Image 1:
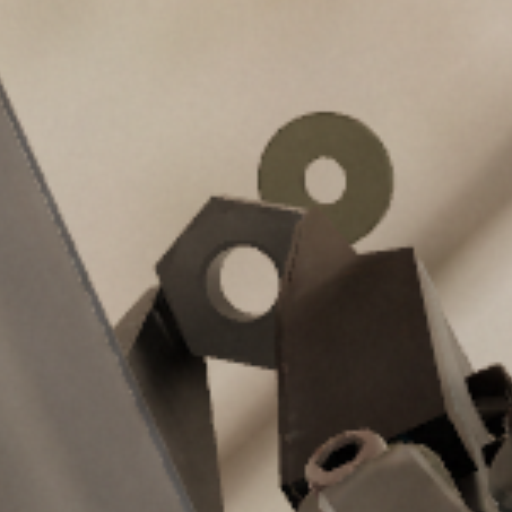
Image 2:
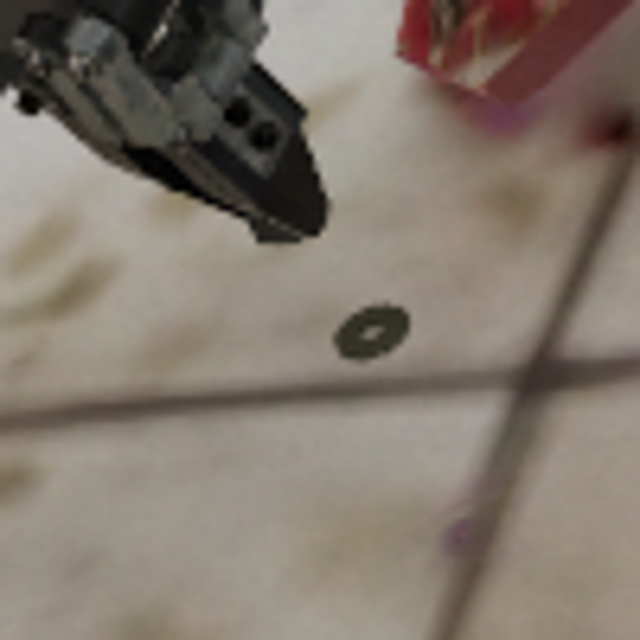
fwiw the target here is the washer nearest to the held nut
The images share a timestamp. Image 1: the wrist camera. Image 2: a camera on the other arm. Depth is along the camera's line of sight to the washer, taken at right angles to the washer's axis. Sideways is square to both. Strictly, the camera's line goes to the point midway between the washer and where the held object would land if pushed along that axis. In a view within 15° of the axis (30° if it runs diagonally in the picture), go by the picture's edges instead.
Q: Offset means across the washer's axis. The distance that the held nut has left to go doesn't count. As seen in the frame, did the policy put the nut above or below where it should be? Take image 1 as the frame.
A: Below

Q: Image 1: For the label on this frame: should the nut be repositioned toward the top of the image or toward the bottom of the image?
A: Top

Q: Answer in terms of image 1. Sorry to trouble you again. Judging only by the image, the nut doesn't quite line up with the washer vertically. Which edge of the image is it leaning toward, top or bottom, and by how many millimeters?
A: Bottom, 7 mm

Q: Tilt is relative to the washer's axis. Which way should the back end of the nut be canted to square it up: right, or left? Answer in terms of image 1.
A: It should be canted left.

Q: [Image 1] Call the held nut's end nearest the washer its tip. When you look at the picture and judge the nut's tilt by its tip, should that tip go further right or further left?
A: The tip should go further right.

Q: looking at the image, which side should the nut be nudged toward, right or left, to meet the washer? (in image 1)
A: left

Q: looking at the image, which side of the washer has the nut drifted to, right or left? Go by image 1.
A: right

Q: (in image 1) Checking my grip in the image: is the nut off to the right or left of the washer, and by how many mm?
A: Right, 2 mm
